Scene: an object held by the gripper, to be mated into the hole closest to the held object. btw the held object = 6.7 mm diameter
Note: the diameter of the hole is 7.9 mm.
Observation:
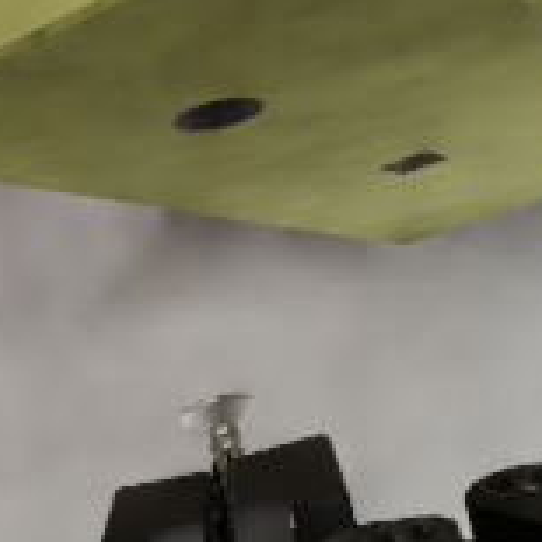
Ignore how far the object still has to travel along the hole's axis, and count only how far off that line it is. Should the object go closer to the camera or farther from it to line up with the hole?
Closer
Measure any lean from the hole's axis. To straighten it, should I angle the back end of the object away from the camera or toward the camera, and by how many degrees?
Away from the camera, 6 degrees
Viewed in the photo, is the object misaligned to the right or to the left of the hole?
Left
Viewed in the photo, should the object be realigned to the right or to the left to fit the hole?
Right
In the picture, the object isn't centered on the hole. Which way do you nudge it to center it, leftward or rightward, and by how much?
Rightward, 5.5 mm
